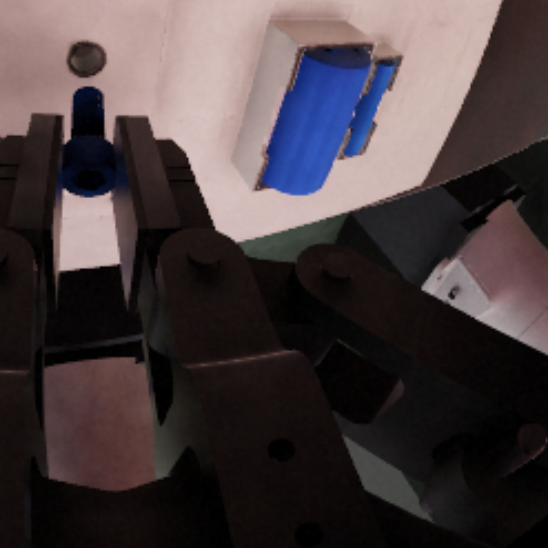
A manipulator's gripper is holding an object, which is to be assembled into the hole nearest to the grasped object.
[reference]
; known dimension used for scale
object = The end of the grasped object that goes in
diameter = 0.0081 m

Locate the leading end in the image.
(88, 97)
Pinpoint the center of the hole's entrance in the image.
(86, 59)
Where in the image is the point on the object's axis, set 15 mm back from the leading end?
(88, 138)
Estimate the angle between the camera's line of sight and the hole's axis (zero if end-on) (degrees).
30
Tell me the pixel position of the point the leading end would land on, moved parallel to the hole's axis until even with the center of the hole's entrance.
(76, 60)
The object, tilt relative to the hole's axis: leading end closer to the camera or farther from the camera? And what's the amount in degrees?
4° closer
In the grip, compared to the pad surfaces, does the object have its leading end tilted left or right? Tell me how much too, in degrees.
0°
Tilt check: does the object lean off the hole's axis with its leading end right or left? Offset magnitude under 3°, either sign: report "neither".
right
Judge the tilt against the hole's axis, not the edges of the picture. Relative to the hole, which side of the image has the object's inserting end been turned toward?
Right
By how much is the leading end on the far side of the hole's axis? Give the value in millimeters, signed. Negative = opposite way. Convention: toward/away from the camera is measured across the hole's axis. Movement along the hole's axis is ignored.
-0.7
